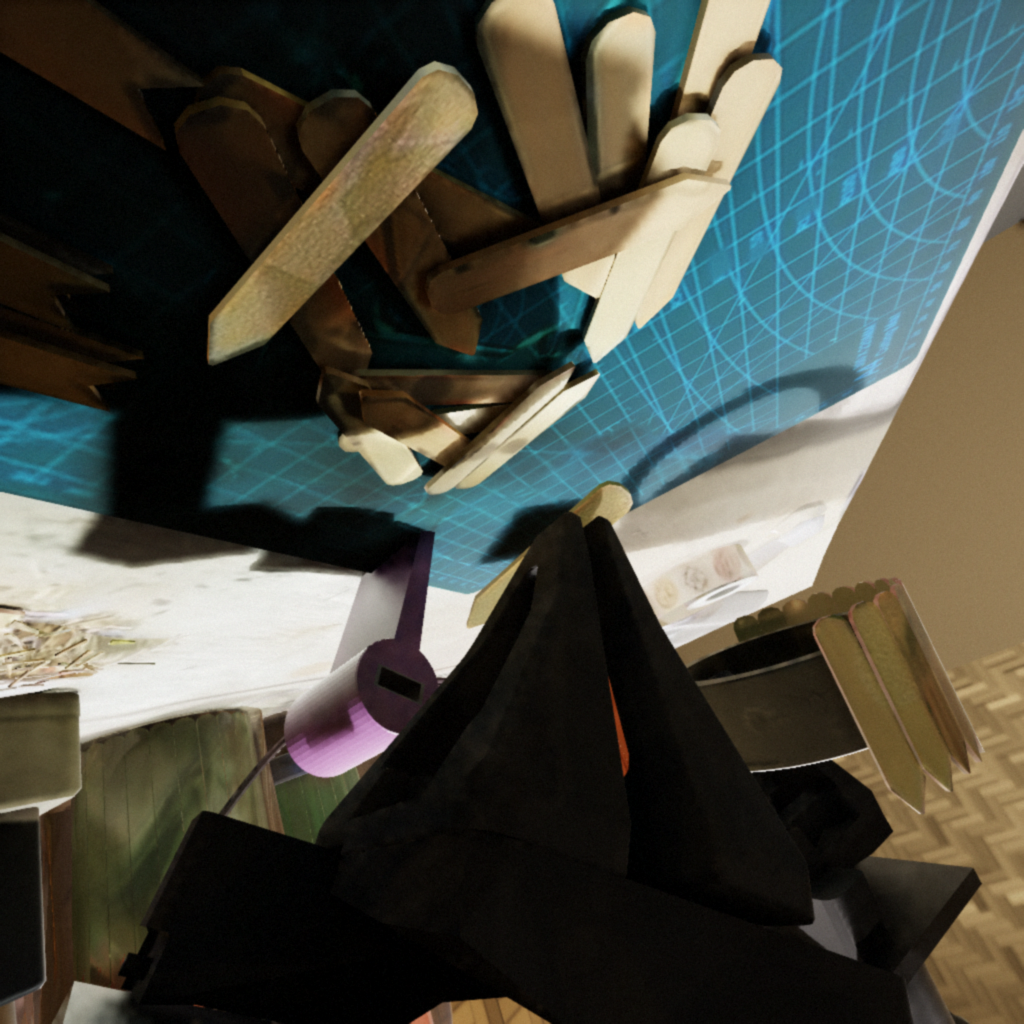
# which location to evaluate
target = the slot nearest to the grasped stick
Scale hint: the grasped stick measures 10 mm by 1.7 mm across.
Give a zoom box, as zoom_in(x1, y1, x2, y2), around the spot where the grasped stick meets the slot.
zoom_in(340, 540, 540, 740)
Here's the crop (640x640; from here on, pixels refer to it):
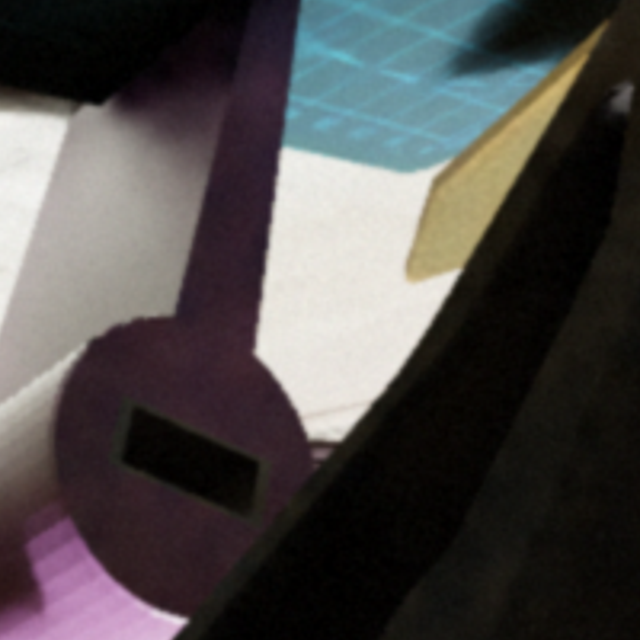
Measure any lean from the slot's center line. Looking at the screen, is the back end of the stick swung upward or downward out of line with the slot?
upward
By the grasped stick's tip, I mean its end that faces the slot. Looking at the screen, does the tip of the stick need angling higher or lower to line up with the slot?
Higher
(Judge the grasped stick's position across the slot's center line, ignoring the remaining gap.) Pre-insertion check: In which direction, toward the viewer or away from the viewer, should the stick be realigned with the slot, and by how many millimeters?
Toward the viewer, 3.5 mm
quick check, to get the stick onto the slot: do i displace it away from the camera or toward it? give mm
toward the camera, 3.5 mm
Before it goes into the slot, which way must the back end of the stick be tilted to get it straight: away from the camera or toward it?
The back end must be tilted 8° toward the camera.
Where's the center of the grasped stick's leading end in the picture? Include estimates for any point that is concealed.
[408, 275]
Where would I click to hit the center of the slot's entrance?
[192, 462]
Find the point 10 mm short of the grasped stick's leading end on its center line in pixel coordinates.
[486, 206]
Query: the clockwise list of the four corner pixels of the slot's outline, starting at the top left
[133, 404], [259, 462], [250, 519], [121, 462]
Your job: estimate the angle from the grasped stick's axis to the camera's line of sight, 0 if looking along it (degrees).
57°
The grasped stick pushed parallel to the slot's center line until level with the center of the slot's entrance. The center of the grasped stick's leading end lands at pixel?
[198, 411]
